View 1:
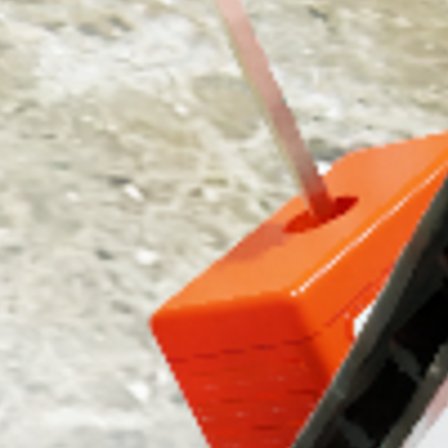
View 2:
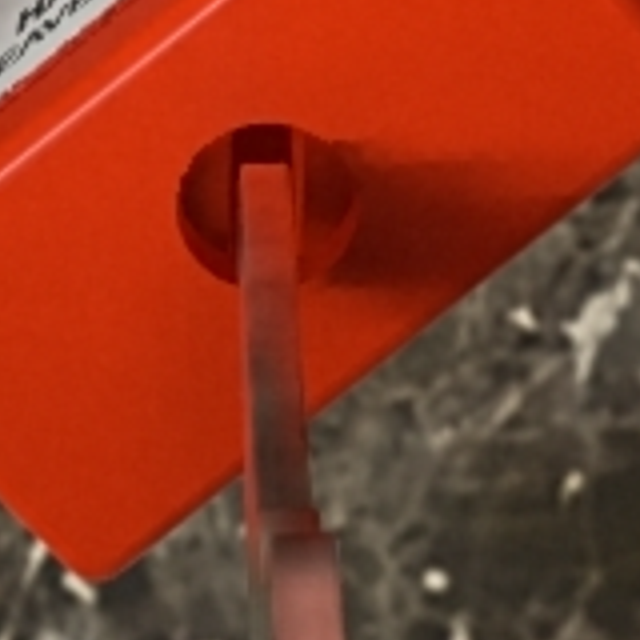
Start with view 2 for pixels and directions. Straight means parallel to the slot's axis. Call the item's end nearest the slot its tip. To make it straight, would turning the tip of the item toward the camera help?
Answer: No
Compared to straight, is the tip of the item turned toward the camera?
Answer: Yes
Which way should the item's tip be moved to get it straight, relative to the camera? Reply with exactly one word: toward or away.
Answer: away
